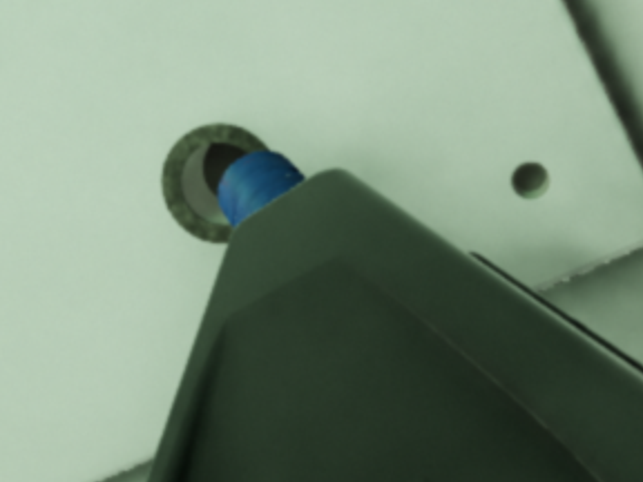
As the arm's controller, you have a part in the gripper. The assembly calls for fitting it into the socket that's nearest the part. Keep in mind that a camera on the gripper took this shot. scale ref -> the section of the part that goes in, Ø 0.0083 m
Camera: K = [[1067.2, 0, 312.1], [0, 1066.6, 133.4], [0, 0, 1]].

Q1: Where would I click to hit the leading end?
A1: (257, 188)
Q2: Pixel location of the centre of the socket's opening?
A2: (220, 184)
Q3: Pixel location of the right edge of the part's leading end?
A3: (297, 181)
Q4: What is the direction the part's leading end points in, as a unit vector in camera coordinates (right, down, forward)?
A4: [-0.34, -0.31, 0.89]
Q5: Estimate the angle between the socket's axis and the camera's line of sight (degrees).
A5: 16.8
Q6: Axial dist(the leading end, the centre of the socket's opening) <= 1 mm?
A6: No
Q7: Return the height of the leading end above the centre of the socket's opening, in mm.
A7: 7.7
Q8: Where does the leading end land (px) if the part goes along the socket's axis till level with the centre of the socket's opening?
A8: (271, 174)
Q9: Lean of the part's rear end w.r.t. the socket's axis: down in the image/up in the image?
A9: Down
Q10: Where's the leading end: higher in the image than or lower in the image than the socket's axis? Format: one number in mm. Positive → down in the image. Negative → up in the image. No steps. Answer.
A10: -1.2
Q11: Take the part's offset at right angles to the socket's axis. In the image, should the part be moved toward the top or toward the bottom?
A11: Bottom
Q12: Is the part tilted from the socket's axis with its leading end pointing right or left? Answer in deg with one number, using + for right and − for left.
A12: -28.3
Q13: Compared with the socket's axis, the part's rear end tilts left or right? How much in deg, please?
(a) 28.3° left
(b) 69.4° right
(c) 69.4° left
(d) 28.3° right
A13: d
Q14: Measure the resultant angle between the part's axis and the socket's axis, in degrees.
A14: 30.7
